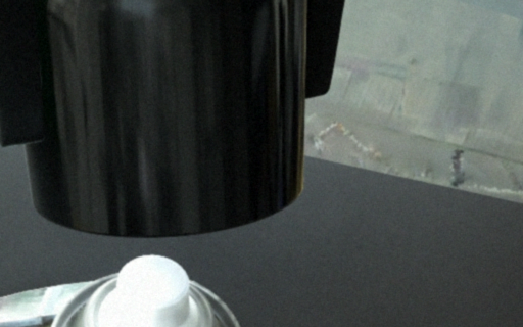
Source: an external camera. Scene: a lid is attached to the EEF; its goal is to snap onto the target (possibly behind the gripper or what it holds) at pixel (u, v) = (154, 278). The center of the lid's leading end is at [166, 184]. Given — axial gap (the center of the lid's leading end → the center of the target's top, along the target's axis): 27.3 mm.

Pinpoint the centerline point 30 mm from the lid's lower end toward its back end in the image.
[157, 24]
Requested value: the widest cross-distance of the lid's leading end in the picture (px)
271 px
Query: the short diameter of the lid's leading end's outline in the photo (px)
89 px
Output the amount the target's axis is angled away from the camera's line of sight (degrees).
43°
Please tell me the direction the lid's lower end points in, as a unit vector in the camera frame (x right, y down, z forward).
[0.06, 0.91, 0.41]
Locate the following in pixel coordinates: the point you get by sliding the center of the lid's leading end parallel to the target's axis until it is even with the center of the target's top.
[157, 279]
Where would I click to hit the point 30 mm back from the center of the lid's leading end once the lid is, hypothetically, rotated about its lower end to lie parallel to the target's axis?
[181, 41]
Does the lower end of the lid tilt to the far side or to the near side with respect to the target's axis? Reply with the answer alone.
Near side
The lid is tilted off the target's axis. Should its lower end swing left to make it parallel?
Yes
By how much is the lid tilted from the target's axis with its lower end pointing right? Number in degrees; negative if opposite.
9
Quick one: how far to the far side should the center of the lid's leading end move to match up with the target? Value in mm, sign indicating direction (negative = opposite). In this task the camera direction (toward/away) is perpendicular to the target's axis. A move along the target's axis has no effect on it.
0.3
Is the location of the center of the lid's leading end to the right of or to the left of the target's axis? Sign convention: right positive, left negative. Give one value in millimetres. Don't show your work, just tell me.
0.7
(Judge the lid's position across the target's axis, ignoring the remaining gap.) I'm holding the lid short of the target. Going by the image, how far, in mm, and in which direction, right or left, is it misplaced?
0.7 mm, right
